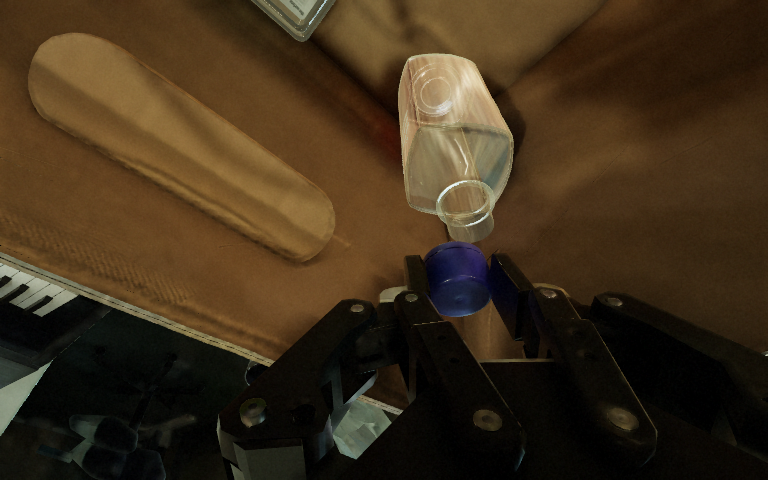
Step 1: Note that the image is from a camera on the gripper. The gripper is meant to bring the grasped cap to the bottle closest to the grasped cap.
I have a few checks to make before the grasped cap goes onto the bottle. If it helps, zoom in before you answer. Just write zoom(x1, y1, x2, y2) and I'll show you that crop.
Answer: zoom(380, 200, 540, 360)
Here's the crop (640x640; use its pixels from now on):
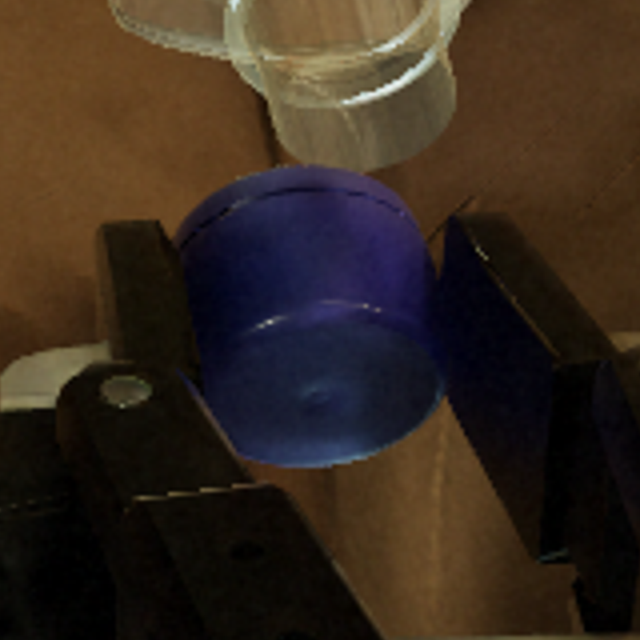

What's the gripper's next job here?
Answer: Shift the grasped cap 12.4 mm right. Then guide it straight on.

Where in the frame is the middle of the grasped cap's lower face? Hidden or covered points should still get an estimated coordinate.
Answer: (291, 251)

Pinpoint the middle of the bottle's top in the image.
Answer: (364, 110)

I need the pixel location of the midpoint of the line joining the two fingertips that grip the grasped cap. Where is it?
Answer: (303, 286)

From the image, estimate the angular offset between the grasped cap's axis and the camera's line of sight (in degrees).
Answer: 48°

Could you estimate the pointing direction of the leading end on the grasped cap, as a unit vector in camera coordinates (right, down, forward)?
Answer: [-0.01, -0.69, 0.73]
